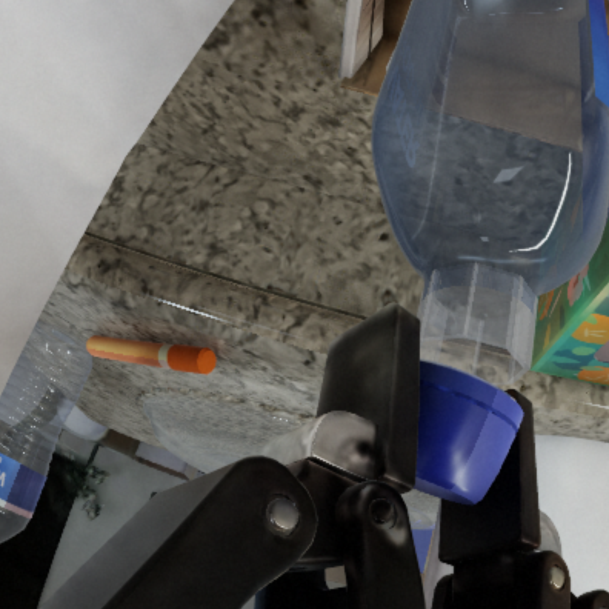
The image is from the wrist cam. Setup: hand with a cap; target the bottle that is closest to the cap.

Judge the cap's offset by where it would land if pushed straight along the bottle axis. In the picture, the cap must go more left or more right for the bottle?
More right
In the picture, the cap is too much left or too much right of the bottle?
Too much left
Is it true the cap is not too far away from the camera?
No
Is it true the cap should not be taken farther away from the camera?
Yes
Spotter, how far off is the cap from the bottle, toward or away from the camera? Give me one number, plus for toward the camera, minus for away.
-1 mm
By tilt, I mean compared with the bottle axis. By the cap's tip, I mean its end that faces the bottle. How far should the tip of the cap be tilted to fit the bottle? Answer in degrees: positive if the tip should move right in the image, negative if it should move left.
-10°
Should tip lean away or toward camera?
away
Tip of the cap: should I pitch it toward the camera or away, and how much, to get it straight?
Away, 6°
